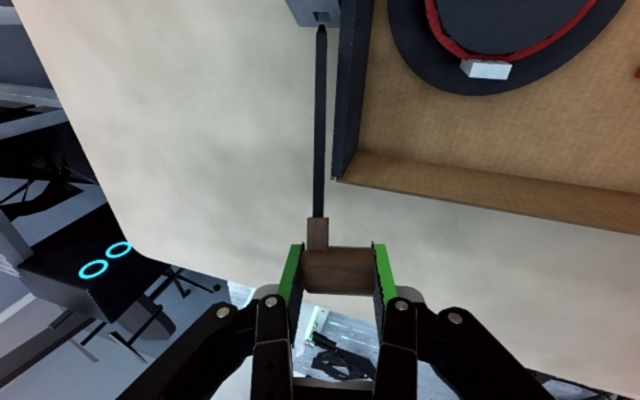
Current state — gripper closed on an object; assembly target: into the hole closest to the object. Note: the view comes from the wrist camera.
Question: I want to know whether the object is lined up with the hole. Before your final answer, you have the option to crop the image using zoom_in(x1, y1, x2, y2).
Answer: zoom_in(260, 0, 360, 100)
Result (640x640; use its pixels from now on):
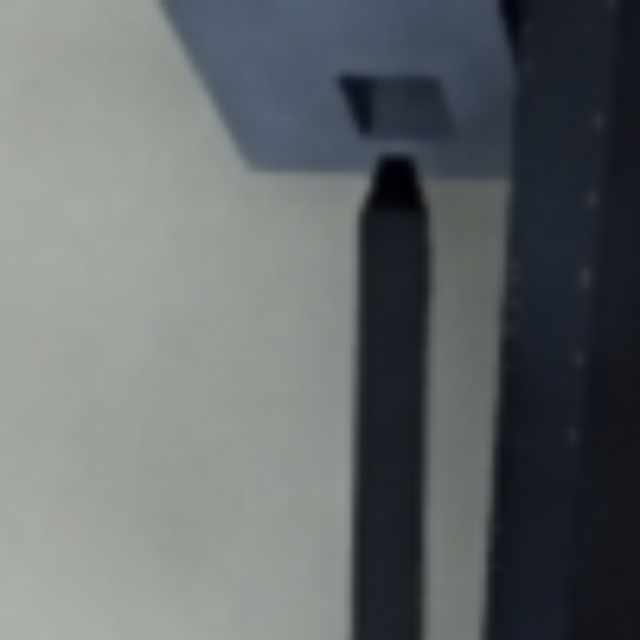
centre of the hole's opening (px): (398, 109)
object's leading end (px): (397, 163)
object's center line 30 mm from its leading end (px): (390, 508)
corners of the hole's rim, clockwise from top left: (334, 73), (437, 76), (460, 142), (362, 139)
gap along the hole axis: 6 mm
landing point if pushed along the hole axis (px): (409, 92)
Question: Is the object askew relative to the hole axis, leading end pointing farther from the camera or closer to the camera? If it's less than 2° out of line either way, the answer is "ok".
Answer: farther
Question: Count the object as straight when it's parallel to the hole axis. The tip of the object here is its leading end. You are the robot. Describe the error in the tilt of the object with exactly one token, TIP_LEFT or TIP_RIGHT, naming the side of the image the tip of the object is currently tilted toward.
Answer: TIP_LEFT
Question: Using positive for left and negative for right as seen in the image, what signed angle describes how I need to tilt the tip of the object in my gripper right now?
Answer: -8°
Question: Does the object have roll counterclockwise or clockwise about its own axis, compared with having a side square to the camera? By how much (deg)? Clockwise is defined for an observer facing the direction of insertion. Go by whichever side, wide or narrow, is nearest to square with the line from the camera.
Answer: Unclear from this view: somewhere between 6° clockwise and 31° counterclockwise. I'd look again from closer, or from another side.
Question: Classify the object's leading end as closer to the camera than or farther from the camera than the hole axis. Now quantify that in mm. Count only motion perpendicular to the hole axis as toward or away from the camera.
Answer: closer, 3 mm
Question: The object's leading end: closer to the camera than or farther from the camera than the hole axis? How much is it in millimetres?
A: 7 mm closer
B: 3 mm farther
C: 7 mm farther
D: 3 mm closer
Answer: D
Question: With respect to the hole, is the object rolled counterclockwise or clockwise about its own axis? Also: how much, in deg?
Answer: Unclear from this view: somewhere between 24° clockwise and 13° counterclockwise. A closer look or another angle would help.
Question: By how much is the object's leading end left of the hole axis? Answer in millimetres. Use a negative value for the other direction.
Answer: -1
